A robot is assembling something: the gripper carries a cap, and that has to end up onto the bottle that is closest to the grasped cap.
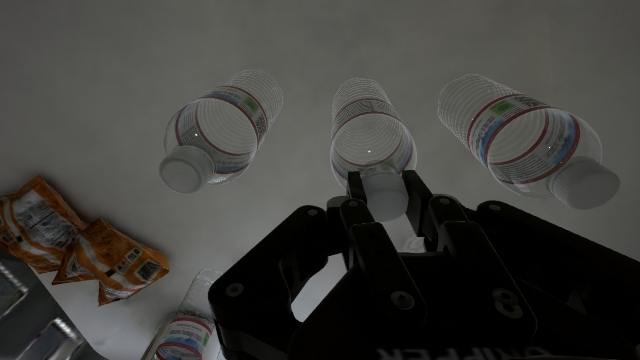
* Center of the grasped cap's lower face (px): (380, 188)
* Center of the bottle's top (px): (377, 181)
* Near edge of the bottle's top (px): (372, 161)
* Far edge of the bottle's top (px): (382, 199)
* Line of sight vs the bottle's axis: 32°
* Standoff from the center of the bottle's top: 16 mm
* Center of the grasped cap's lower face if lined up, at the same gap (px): (381, 195)
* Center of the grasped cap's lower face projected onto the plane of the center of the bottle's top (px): (376, 175)
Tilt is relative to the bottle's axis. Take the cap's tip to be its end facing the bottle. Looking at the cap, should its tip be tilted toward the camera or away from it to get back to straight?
away
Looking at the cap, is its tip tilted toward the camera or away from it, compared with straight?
toward
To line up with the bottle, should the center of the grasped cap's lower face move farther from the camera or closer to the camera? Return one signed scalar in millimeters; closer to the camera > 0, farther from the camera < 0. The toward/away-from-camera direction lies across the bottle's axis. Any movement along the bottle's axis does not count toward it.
-5
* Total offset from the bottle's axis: 5 mm
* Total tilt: 10°
